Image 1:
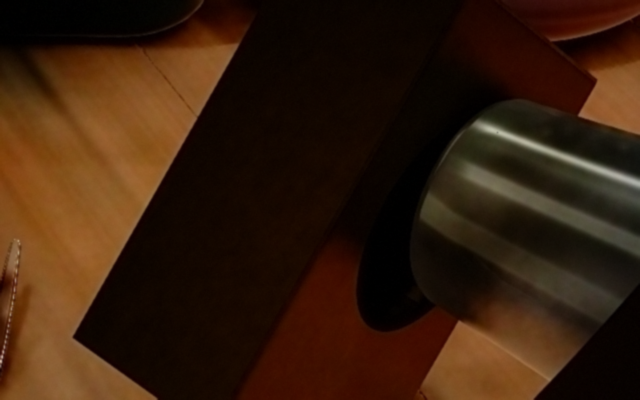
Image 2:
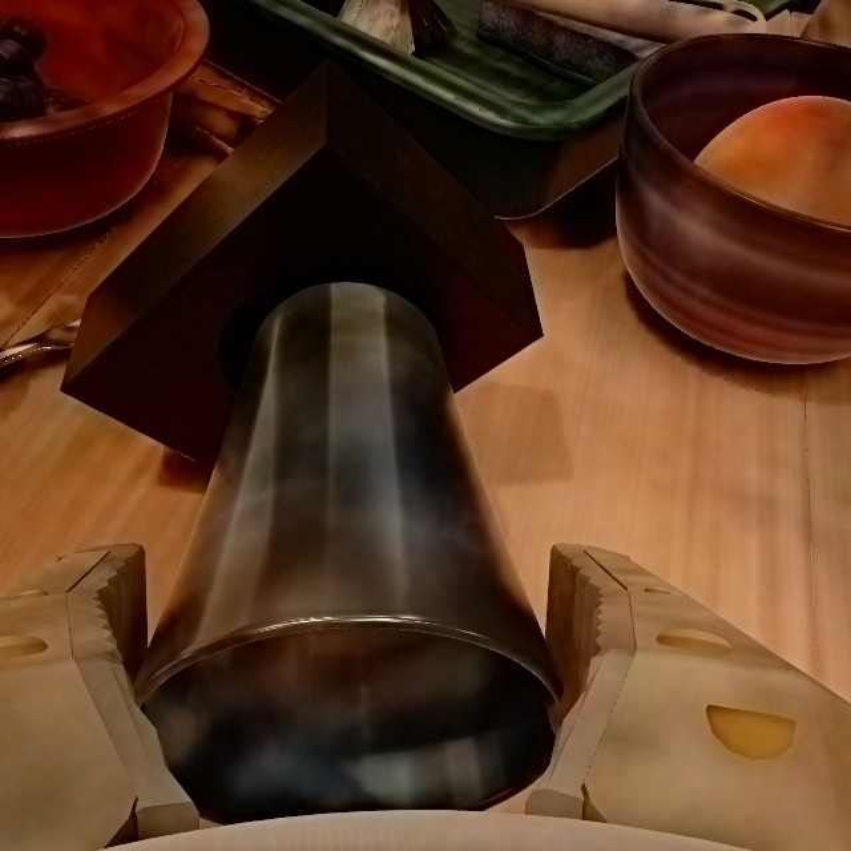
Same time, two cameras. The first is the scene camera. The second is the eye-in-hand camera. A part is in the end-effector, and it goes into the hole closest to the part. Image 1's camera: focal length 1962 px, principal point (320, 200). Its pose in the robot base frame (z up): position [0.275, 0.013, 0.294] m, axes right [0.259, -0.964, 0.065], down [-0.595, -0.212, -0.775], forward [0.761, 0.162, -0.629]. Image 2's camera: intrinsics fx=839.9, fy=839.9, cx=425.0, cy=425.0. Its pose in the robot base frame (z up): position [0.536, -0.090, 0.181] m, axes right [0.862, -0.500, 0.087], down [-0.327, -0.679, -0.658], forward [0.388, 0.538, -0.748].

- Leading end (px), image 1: (475, 199)
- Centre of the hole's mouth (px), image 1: (437, 223)
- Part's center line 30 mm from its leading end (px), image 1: (588, 252)
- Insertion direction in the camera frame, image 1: [-0.75, -0.46, 0.48]
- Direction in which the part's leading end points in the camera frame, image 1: [-0.74, -0.37, 0.55]
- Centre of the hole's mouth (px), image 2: (320, 358)
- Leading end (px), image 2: (347, 355)
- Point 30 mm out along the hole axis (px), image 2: (318, 444)
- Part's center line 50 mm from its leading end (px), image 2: (346, 498)
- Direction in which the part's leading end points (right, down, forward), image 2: [-0.06, -0.68, 0.73]
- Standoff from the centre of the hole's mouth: 4.3 mm
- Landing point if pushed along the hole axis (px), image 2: (347, 344)
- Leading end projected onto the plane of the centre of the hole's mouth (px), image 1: (459, 190)

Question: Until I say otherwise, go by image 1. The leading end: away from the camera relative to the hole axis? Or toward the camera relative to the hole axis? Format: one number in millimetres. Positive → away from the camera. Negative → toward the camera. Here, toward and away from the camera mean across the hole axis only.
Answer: 1.2

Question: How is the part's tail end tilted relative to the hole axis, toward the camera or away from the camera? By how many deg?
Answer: Toward, 5°

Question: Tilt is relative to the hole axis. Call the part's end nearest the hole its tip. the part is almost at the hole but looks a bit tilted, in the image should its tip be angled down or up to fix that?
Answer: its tip should be angled up.

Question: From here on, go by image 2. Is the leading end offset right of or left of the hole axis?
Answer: Right

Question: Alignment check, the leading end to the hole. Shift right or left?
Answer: Left

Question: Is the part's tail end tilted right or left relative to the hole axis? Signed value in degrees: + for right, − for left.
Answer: 0

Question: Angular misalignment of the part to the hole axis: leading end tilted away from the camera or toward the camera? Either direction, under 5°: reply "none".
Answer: Away

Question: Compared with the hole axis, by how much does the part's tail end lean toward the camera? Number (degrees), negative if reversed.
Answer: 6
